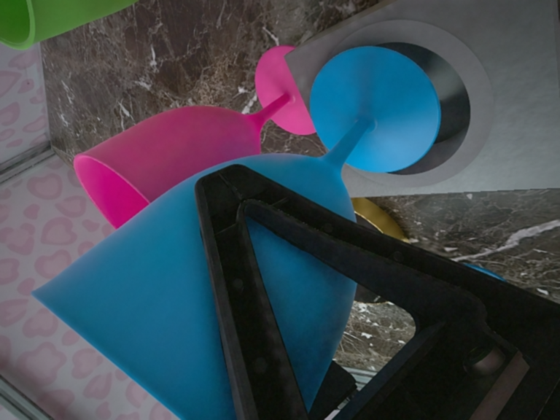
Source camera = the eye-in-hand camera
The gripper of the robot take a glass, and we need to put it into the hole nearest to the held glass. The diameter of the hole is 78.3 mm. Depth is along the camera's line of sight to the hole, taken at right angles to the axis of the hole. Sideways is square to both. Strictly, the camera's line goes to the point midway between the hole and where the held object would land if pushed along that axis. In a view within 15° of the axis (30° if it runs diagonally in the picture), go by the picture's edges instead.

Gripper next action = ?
Move the glass 10 mm right and 5 mm to the near side. Then guide it straight in.

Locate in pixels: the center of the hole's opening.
(391, 116)

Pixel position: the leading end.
(369, 116)

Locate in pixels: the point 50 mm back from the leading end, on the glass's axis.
(330, 164)

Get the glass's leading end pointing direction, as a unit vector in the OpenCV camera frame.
[0.53, -0.63, 0.57]

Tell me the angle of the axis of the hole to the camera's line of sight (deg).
32°

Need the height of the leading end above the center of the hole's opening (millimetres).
5 mm

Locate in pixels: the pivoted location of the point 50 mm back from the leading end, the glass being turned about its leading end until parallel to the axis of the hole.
(327, 163)

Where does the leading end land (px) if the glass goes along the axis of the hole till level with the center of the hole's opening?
(372, 112)

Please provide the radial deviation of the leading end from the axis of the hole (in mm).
11 mm
